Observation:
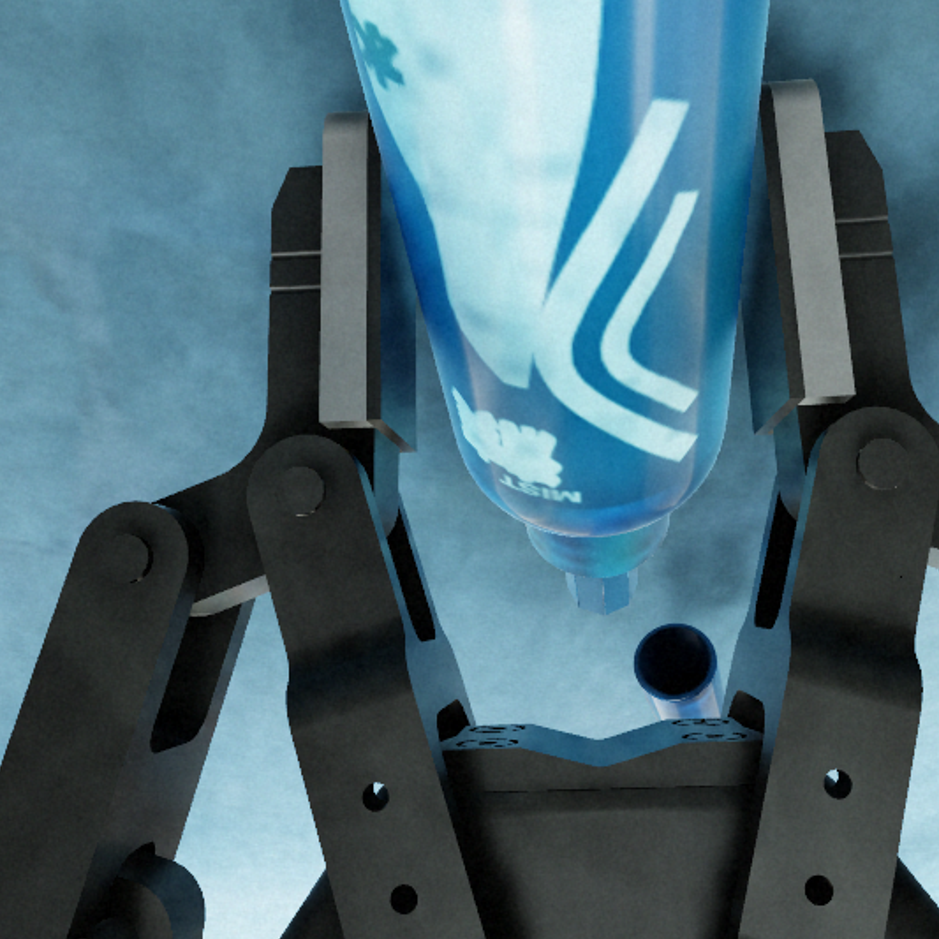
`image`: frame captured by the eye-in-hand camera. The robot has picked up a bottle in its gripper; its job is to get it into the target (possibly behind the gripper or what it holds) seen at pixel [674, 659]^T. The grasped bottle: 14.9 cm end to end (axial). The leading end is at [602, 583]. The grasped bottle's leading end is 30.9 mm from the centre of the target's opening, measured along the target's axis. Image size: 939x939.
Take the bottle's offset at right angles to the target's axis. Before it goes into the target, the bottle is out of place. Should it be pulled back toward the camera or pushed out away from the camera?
Pulled back
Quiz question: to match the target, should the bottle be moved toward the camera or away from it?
Toward it
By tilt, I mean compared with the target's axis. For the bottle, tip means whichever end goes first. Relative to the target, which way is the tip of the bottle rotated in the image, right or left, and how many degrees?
Left, 9 degrees
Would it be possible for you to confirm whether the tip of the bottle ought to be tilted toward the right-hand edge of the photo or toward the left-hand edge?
It ought to be tilted toward the right-hand edge.
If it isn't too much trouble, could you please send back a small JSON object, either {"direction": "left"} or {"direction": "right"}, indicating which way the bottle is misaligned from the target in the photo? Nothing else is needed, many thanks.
{"direction": "left"}
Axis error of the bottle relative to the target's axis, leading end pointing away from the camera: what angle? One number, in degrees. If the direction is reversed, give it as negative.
3
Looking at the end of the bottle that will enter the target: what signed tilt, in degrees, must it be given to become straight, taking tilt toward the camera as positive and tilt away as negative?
3°
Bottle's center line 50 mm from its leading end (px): [589, 425]
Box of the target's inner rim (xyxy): [638, 627, 709, 693]
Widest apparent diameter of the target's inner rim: 71 px
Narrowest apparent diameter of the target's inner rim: 65 px
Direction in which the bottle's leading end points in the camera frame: [0.11, 0.63, 0.77]
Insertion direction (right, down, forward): [0.27, 0.63, 0.73]
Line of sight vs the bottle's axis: 29 degrees
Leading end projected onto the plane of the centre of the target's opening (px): [631, 653]
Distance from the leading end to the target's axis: 9.4 mm
